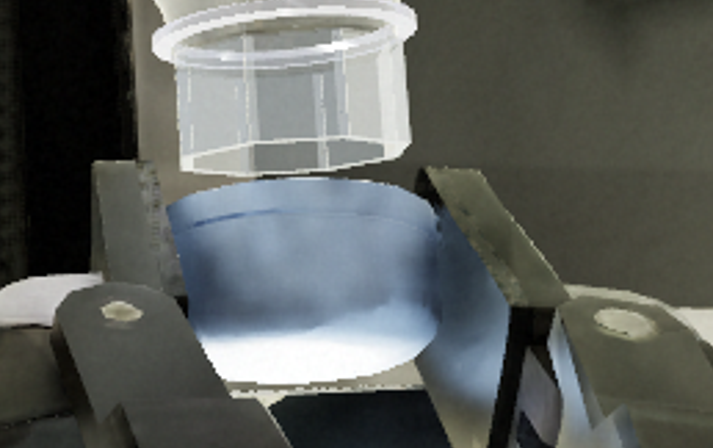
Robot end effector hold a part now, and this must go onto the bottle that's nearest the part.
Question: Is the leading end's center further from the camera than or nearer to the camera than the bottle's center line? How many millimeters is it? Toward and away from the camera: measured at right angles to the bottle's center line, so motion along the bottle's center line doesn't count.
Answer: Further, 0.2 mm

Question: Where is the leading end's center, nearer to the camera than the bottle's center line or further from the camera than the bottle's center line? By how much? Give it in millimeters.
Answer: Further, 0.2 mm

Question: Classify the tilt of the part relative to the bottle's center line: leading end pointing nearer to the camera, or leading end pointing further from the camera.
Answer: Further

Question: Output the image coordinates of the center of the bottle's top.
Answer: [291, 158]

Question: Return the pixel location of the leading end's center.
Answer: [287, 222]

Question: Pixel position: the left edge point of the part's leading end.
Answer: [146, 229]

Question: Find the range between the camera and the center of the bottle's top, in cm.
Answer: 16.6 cm

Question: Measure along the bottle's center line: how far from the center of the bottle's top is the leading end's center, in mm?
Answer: 7.5 mm

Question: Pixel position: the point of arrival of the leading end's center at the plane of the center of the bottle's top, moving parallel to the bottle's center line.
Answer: [283, 159]

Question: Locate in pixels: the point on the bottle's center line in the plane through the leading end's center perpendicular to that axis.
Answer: [295, 222]

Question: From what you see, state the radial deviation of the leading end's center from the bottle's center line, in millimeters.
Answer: 0.9 mm
